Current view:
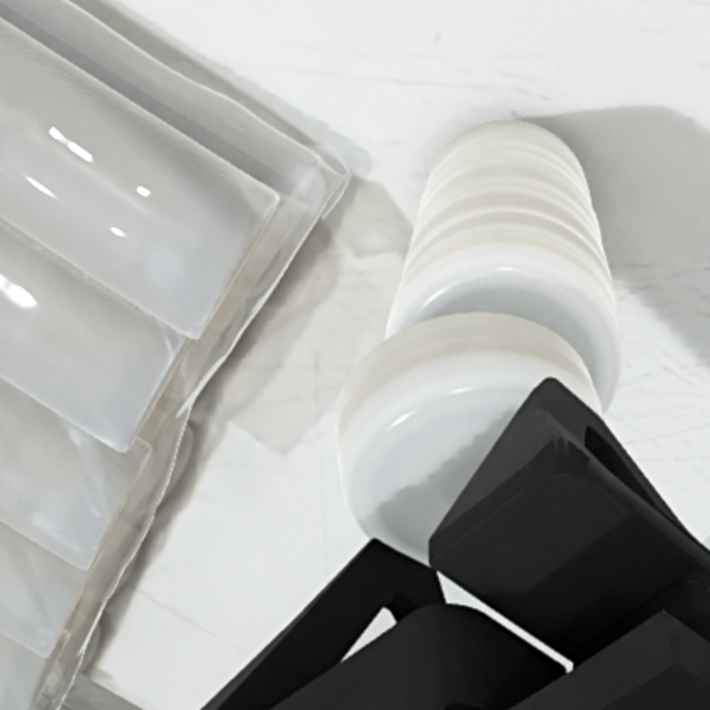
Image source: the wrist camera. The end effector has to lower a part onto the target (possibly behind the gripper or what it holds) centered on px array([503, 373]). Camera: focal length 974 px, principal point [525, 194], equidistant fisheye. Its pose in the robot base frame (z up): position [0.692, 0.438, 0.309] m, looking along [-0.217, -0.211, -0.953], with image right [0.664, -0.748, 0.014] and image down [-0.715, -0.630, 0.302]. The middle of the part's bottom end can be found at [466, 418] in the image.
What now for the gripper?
Tilt the part's tail end 10.8 degrees left and 10.4 degrees closer to the camera, pivoting on its leading end. Move the part 7 mm right and 4 mm closer to the camera. Then guide it straight on.

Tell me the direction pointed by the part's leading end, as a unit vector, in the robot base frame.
[0.02, 0.26, -0.97]

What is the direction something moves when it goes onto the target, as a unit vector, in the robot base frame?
[0.00, 0.00, -1.00]

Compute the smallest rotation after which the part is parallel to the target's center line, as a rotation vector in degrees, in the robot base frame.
[-15, 1, 0]

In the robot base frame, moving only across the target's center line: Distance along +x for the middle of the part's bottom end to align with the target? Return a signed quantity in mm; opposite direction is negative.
+8
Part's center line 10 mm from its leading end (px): [473, 452]
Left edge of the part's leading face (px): [334, 426]
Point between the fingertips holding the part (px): [483, 479]
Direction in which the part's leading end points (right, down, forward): [-0.19, -0.47, 0.86]
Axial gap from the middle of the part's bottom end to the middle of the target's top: 13 mm
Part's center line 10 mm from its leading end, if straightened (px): [463, 444]
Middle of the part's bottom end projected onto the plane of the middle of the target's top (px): [468, 388]
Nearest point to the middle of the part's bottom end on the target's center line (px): [502, 402]
